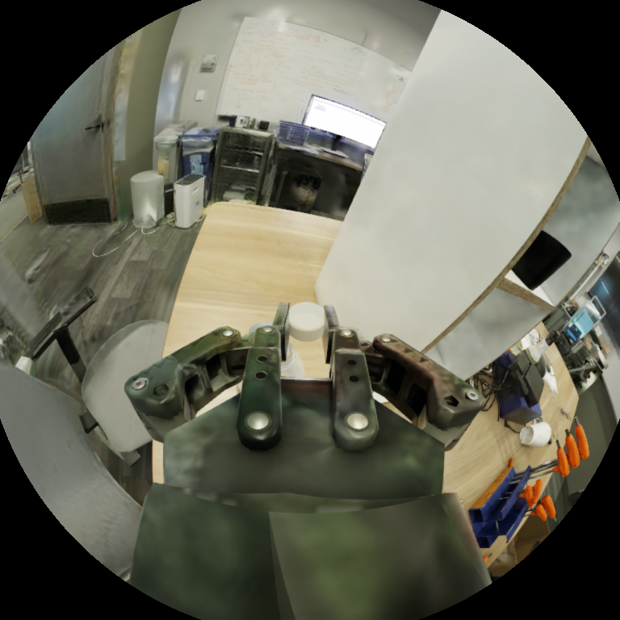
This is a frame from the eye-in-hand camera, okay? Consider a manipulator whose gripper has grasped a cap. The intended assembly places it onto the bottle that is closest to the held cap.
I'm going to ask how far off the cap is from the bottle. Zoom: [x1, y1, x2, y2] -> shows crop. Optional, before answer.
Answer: [250, 310, 350, 410]
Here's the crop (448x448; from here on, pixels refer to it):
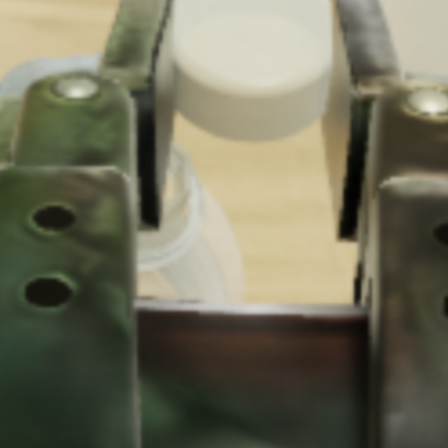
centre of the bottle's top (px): (140, 165)
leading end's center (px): (250, 74)
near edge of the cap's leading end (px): (223, 139)
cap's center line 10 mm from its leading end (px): (253, 27)
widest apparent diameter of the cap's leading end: 172 px
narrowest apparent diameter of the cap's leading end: 128 px
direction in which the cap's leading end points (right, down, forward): [-0.05, 0.71, 0.70]
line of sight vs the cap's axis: 41°
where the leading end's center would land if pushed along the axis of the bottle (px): (191, 191)
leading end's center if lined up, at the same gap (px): (189, 44)
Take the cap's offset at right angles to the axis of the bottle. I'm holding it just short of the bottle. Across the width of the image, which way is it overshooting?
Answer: To the right.
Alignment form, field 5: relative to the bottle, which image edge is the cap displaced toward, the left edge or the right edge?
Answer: Right edge
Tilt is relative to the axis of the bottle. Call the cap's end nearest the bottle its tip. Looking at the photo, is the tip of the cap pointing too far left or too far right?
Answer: It's pointing too far right.
